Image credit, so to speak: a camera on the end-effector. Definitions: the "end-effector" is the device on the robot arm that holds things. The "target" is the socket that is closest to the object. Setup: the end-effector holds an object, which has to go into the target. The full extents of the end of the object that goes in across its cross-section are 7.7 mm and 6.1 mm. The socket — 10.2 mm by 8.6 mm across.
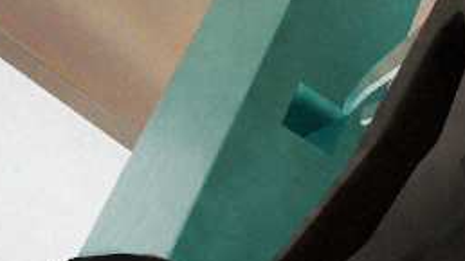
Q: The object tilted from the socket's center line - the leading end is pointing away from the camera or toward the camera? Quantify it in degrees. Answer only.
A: 3° toward
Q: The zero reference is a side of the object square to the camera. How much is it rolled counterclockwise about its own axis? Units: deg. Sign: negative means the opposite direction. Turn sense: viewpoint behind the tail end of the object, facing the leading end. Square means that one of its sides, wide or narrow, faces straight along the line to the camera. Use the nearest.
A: 32
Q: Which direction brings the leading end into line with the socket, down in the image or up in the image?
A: up
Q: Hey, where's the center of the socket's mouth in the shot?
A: [315, 119]
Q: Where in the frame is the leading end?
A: [355, 112]
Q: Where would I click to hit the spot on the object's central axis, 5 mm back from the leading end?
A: [372, 99]
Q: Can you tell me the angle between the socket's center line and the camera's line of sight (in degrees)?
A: 36
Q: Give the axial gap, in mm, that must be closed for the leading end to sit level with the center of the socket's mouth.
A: 10 mm
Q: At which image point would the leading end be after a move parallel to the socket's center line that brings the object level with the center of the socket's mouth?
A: [320, 130]
